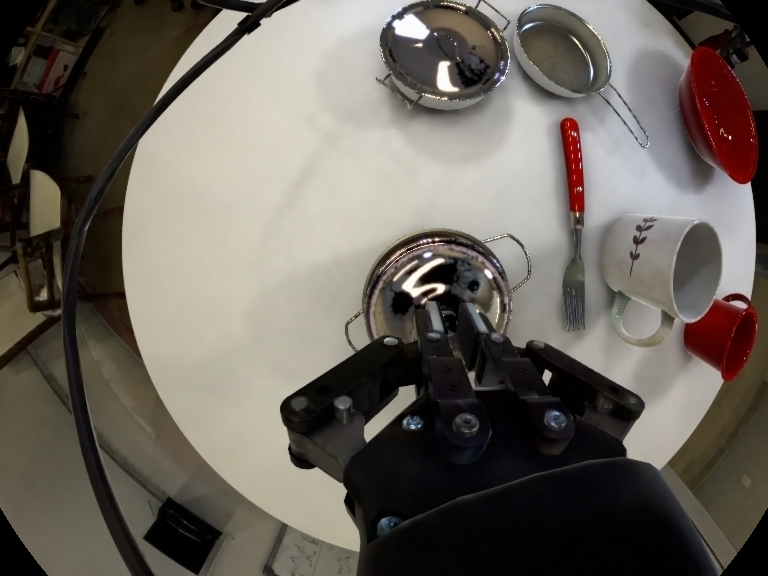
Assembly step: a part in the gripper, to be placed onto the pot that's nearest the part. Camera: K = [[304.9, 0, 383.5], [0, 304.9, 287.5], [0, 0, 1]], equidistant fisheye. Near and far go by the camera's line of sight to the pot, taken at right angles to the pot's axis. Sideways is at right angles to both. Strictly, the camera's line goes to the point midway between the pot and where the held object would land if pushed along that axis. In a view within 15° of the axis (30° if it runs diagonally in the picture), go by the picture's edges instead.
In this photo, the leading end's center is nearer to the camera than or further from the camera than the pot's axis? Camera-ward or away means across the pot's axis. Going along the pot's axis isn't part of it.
Further
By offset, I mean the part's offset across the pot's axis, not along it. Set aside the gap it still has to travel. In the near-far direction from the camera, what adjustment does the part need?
Move it nearer the camera.
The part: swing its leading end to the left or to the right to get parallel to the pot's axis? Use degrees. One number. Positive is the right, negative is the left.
2
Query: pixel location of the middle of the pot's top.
(438, 305)
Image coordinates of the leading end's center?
(440, 314)
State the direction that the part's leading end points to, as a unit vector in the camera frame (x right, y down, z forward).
[0.02, -0.24, 0.97]
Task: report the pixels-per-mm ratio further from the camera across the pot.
1.5
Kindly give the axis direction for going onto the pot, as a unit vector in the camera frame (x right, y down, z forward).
[0.06, -0.23, 0.97]
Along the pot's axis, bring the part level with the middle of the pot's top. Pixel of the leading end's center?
(439, 312)
